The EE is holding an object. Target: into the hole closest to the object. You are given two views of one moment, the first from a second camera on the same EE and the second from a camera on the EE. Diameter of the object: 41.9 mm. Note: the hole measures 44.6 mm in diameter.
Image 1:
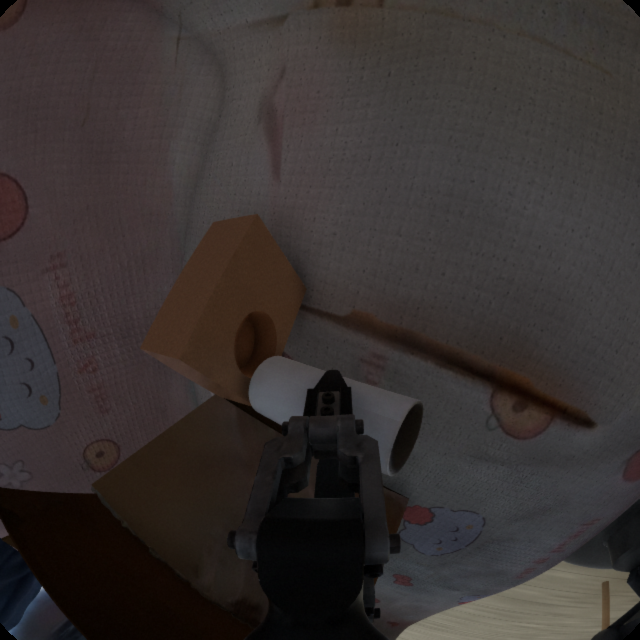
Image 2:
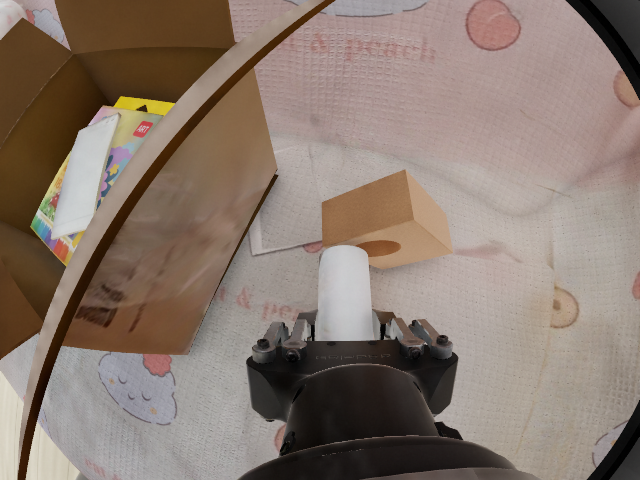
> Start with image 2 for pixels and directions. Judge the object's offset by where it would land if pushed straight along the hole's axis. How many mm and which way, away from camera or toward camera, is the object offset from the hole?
5.0 mm toward the camera.
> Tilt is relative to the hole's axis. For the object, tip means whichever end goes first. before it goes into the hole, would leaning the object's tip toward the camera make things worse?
no
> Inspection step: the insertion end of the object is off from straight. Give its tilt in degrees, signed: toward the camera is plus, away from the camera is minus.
-12°
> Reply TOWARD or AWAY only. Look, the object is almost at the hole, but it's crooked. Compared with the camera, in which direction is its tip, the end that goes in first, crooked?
AWAY
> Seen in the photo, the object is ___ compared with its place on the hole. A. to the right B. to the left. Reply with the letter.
B
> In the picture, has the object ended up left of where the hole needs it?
Yes
